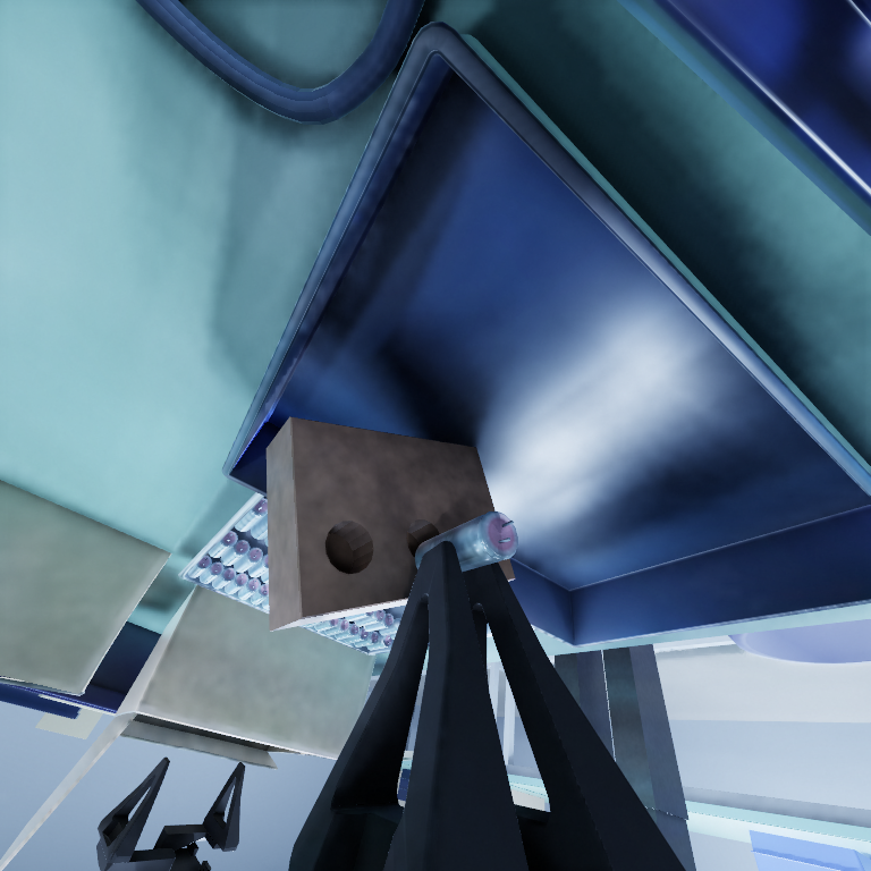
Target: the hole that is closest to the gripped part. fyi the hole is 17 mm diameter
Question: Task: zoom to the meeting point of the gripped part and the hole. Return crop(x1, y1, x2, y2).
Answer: crop(340, 470, 530, 660)
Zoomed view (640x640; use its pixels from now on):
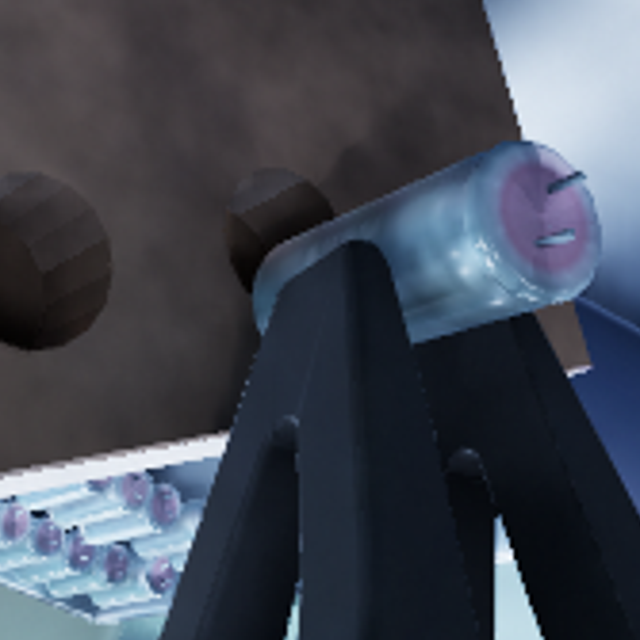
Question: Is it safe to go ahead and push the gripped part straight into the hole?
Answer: No. Swing the gripped part's tail end 10° away from the camera, pivoting on its leading end. Shift the gripped part 0.0068 m up in the image and 0.0044 m away from the camera. Then slide it straight in.
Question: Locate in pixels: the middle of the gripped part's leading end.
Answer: [304, 304]
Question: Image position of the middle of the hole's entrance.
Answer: [287, 242]
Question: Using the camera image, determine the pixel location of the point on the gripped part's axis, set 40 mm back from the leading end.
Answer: [540, 217]
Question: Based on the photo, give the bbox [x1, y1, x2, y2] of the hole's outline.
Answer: [225, 168, 346, 319]
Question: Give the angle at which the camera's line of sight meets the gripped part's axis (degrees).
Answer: 31°
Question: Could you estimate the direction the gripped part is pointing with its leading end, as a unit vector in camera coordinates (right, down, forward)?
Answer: [-0.50, 0.43, 0.75]
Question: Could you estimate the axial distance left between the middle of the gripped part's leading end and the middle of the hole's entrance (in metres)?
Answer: 0.0038 m
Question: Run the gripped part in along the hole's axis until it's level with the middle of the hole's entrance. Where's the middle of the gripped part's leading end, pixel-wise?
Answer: [283, 313]
